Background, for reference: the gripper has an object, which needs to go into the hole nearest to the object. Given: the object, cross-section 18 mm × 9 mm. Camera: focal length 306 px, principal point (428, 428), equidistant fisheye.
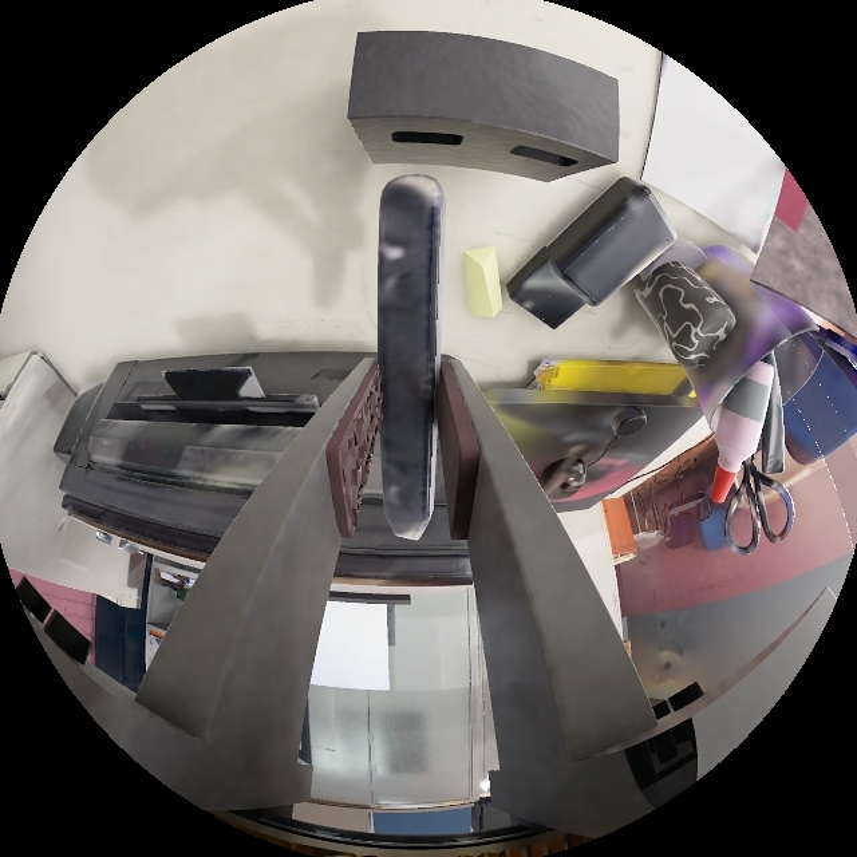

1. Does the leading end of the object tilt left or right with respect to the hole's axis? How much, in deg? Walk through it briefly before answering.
Leading end at (414, 177)
50 mm back along its center line: (409, 341)
If it were straight, that would be at (408, 335)
The difference has a component of 2.0 px right
At about 3.27 px/mm, that's 2.0 / 3.27 = 0.6 mm
Its rear end leans asin(0.6 / 50) = 1° that way, so its leading end points left
So: Left, 1°
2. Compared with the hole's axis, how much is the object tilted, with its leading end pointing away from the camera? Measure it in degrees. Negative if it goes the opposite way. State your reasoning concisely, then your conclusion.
If it were straight, the object would be seen about 78° from end-on
It's seen about 68° from end-on
Its rear end leans 78 - 68 = 10° towards the camera, so its leading end points away from the camera
So: 10
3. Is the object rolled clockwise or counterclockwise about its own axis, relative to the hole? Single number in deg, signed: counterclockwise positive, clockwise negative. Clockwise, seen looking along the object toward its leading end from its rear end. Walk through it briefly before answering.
Across its leading end, its midline runs from (394, 179) to (435, 176)
Matched to the hole, that would run from (392, 177) to (435, 178)
So it's rolled about 17° counterclockwise
So: 17
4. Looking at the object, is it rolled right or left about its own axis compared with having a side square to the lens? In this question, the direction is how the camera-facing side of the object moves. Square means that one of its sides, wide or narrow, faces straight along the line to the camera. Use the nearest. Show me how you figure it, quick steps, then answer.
Across its leading end, its midline runs from (394, 179) to (435, 176)
Square to the camera, that would run from (392, 177) to (435, 178)
So it's rolled about 17° left
So: Left
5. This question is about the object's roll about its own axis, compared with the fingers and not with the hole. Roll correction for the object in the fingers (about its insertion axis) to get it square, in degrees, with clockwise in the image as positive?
15°
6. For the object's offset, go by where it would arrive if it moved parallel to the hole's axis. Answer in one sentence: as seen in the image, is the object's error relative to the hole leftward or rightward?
Its error is leftward.
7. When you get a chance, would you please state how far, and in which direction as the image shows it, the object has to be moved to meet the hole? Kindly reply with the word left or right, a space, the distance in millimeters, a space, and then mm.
right 2.9 mm
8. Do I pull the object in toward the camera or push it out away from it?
Pull it in toward the camera, 3.4 mm.
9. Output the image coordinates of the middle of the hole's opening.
(427, 138)
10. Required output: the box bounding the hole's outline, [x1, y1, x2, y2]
[390, 131, 465, 146]
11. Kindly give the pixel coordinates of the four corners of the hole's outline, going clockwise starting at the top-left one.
(390, 131), (465, 135), (459, 146), (392, 142)
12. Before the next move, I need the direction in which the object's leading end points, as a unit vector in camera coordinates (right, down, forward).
[0.03, -0.91, -0.42]
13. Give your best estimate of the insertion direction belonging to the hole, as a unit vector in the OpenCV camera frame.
[0.05, -0.82, -0.57]
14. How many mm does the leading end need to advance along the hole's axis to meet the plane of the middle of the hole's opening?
12.3 mm
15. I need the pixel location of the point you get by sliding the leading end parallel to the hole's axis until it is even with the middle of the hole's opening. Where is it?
(416, 141)
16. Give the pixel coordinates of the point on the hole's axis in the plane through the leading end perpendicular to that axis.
(424, 175)
